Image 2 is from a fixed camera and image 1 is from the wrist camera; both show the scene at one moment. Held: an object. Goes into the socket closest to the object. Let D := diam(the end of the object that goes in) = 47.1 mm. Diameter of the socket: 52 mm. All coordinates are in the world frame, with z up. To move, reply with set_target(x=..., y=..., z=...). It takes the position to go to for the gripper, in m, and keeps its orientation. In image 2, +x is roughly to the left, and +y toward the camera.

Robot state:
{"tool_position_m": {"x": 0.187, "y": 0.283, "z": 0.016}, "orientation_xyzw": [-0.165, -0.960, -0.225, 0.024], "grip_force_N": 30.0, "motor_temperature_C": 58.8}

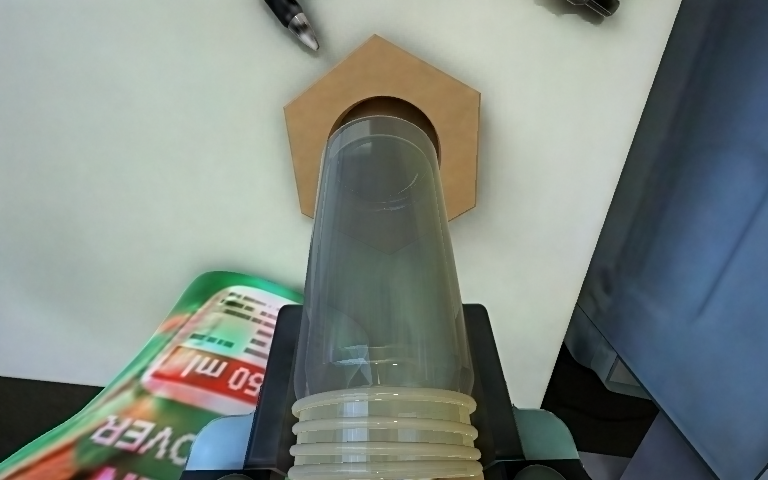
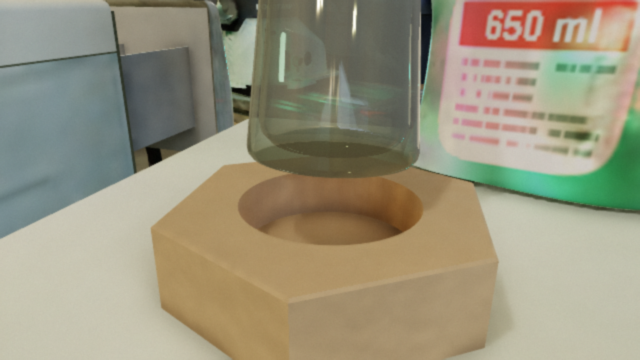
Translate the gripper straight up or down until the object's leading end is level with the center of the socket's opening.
set_target(x=0.187, y=0.283, z=0.004)
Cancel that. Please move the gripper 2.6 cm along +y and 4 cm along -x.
set_target(x=0.147, y=0.309, z=0.016)
